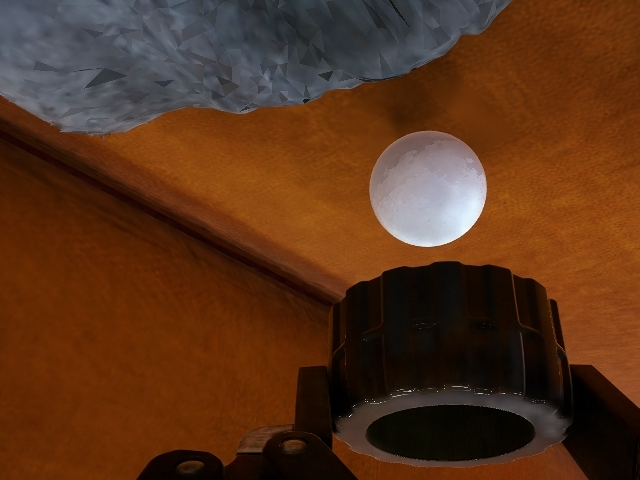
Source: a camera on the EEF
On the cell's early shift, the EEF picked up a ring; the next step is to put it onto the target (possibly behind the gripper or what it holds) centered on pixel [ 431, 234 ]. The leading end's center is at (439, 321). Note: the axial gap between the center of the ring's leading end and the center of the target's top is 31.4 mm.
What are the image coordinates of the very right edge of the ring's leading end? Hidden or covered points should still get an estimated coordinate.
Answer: (557, 315)
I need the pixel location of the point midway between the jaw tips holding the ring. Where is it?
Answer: (435, 395)
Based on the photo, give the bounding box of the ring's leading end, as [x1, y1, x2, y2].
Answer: [328, 258, 557, 368]
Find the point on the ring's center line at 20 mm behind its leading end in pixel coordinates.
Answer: (445, 390)
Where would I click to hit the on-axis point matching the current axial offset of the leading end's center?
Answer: (438, 326)
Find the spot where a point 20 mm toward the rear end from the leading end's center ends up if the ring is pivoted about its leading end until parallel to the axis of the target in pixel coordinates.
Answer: (445, 391)
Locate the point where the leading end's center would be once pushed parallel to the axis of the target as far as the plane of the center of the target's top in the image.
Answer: (431, 229)
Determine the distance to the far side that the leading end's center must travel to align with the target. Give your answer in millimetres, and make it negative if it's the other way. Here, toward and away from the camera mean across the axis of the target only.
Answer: 2.6
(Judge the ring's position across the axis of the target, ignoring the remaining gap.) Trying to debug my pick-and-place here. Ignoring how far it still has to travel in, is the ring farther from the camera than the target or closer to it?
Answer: Closer
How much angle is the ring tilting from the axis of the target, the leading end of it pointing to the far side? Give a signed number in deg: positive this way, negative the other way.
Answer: 1
